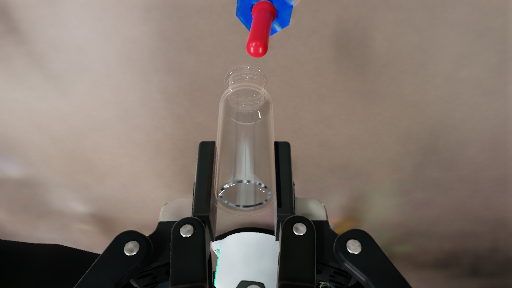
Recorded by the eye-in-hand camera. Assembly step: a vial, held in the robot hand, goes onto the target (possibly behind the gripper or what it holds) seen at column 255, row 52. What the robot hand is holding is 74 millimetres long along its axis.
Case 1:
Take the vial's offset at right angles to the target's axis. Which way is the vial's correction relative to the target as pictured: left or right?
Right

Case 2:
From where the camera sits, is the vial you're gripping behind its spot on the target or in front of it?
Behind

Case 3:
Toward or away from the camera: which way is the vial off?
Away from the camera

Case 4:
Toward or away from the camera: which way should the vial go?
Toward the camera

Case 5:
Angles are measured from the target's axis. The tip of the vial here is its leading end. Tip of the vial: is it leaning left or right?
Left.
